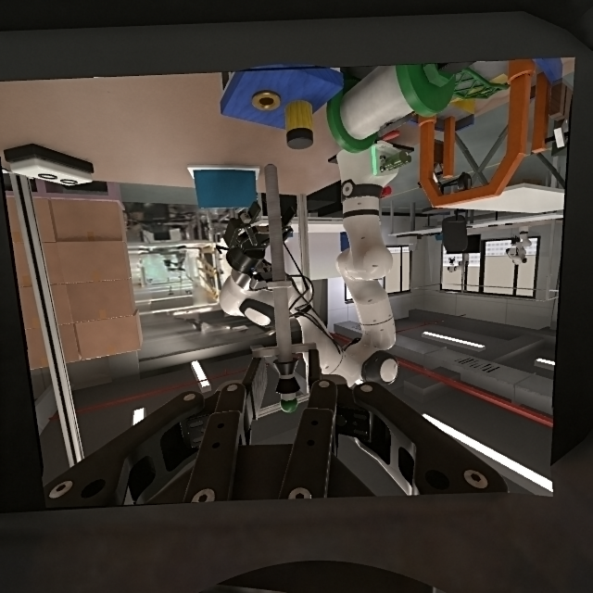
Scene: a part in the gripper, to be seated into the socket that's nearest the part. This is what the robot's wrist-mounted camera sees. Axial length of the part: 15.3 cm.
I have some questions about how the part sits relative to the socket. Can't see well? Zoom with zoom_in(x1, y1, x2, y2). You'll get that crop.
zoom_in(210, 70, 350, 210)
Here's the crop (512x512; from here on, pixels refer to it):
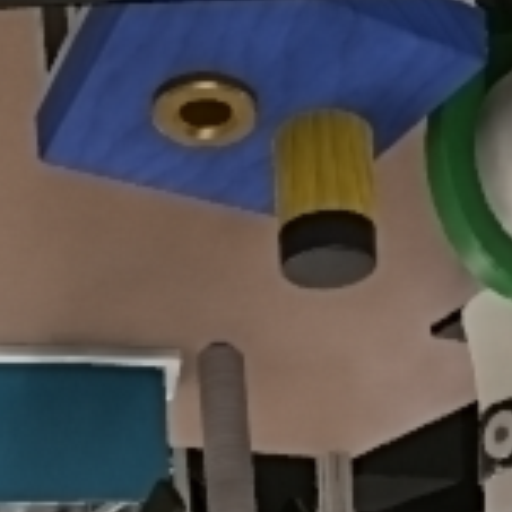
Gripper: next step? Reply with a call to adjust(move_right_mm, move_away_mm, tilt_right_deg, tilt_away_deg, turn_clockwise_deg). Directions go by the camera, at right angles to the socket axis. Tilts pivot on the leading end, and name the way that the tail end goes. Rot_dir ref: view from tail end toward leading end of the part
adjust(0.3, -4.1, -1, 8, 0)
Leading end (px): [219, 347]
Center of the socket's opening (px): [205, 119]
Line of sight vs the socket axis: 62°
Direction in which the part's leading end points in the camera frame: [-0.08, -1.00, 0.00]
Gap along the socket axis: 33.0 mm
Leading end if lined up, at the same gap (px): [220, 339]
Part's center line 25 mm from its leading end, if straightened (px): [229, 501]
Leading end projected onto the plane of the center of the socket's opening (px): [205, 133]
